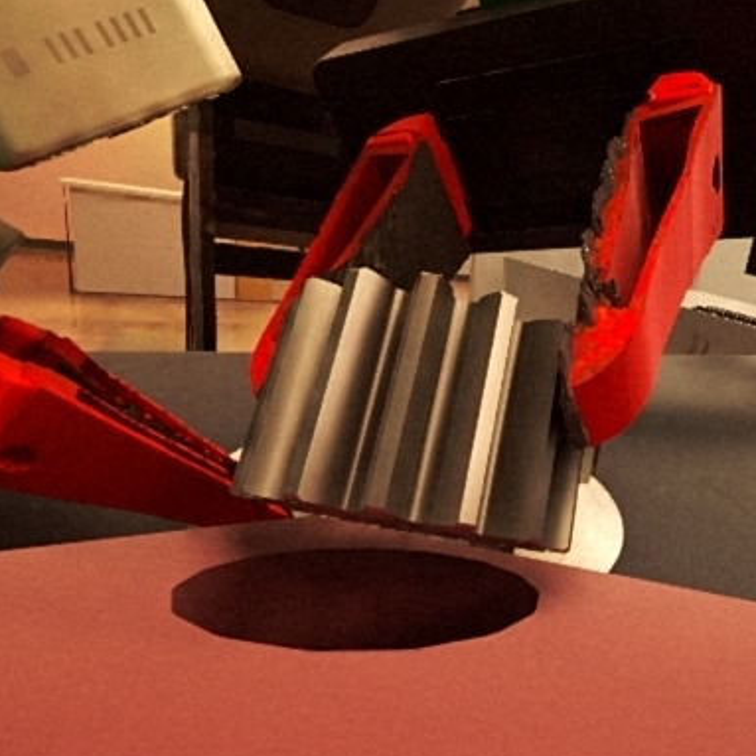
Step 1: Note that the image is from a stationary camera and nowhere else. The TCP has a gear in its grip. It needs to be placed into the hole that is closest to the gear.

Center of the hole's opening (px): (369, 585)
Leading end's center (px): (407, 526)
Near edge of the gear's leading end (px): (420, 519)
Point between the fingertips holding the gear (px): (412, 444)
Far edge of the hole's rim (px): (376, 547)
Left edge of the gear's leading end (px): (232, 496)
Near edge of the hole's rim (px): (356, 652)
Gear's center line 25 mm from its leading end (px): (447, 347)
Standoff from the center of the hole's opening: 7.8 mm
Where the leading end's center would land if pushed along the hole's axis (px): (401, 589)

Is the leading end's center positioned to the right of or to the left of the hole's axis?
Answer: Right

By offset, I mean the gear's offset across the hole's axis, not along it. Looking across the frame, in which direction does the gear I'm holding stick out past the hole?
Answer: To the right.

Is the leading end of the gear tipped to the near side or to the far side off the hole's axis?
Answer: Near side

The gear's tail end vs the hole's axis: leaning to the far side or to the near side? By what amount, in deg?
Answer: Far side, 12°

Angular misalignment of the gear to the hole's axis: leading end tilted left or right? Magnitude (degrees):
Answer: Left, 8°

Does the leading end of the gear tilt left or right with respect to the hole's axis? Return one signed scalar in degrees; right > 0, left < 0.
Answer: -8

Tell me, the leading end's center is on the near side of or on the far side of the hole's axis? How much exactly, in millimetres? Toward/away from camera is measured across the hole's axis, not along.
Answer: Near side, 1.7 mm
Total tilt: 14°
